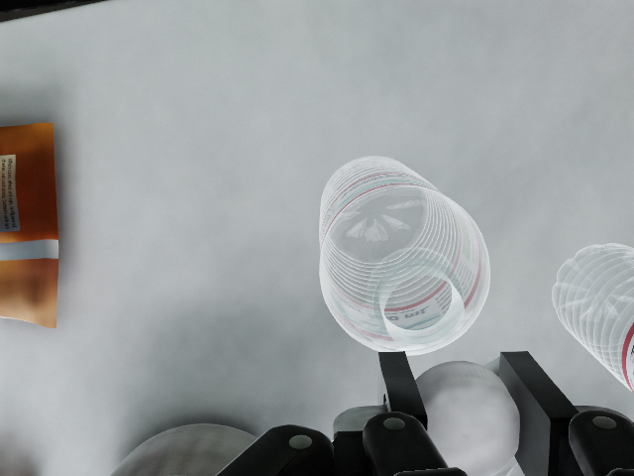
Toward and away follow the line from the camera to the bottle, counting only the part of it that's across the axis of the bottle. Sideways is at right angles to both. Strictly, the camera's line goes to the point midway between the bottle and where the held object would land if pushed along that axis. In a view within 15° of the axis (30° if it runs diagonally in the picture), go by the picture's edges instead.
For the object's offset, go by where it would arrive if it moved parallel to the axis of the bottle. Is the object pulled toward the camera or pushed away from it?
pushed
